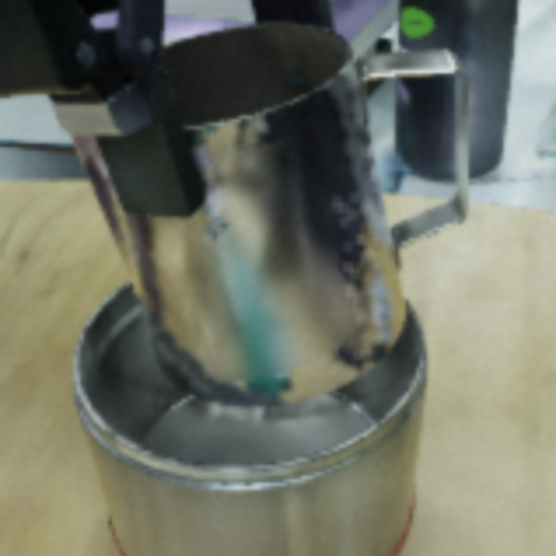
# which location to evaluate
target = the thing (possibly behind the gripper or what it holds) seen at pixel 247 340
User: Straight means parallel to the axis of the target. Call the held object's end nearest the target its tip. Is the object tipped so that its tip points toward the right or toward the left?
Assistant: Its tip points toward the right.
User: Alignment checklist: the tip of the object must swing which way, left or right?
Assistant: left
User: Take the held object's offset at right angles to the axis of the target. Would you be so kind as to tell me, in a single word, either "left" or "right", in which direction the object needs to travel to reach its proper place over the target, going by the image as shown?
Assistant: left
